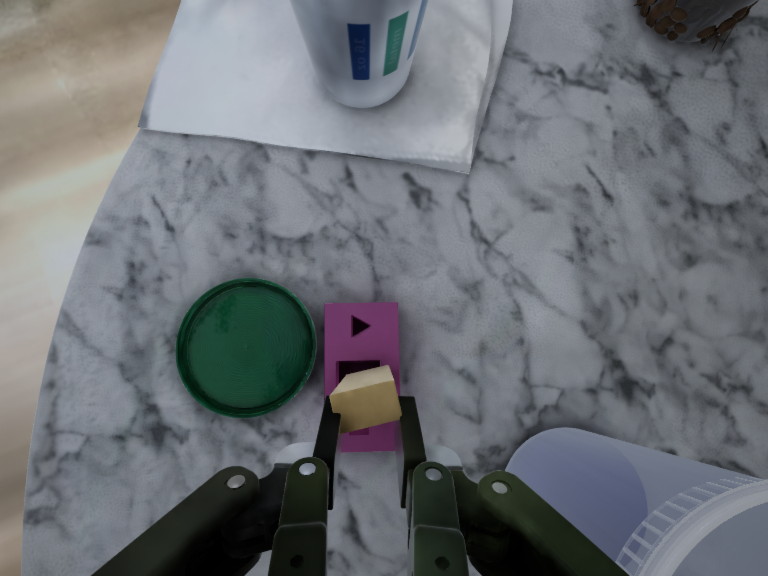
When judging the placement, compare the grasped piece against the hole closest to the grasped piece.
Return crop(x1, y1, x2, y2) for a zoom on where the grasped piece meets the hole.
crop(300, 330, 420, 450)
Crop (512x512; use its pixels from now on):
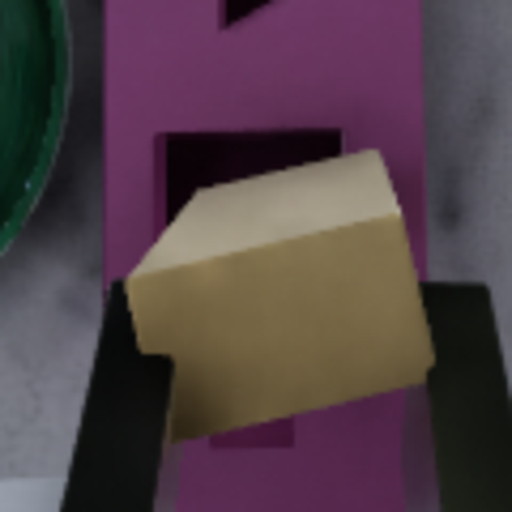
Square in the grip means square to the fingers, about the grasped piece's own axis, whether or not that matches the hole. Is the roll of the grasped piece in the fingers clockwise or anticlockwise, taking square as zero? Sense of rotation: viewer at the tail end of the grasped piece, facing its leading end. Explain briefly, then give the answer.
Across its leading end, its midline runs from (207, 245) to (390, 201)
Square in the fingers, that would run from (205, 220) to (393, 227)
So it's rolled about 15° anticlockwise
Final answer: Anticlockwise
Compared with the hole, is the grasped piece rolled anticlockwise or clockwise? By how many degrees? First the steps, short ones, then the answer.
Across its leading end, its midline runs from (207, 245) to (390, 201)
Matched to the hole, that would run from (205, 225) to (393, 221)
So it's rolled about 12° anticlockwise
Final answer: 12 degrees anticlockwise
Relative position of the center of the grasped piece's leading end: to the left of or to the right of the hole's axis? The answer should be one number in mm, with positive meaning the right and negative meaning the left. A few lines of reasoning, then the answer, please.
Leading end at (299, 223), hole at (249, 189)
Gap along the axis ≈ 2.2 mm
Pushed straight in, it lands at (299, 221)
Its miss has a component of 50.2 px to the right
Scale that way ≈ 7.39 px/mm
Offset = 50.2 / 7.39 = 6.8 mm
Final answer: +6.8
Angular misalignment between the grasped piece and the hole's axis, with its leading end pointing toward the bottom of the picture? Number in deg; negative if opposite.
0
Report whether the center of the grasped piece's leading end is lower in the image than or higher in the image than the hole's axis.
Lower
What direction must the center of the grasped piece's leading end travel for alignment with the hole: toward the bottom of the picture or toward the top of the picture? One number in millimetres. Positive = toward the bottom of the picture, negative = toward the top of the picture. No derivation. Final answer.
-4.3
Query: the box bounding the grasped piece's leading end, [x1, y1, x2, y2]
[195, 147, 403, 300]
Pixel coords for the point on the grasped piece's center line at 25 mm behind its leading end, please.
(294, 250)
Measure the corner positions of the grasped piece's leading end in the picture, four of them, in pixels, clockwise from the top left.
(195, 190), (378, 147), (403, 256), (219, 300)
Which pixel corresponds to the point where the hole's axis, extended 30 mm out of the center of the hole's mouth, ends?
(239, 214)
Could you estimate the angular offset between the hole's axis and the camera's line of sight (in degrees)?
6
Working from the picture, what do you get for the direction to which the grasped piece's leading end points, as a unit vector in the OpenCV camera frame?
[-0.02, 0.13, 0.99]
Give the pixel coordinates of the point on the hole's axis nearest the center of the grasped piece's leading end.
(248, 191)
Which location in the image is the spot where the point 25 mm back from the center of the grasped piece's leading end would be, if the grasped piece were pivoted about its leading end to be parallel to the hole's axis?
(298, 248)
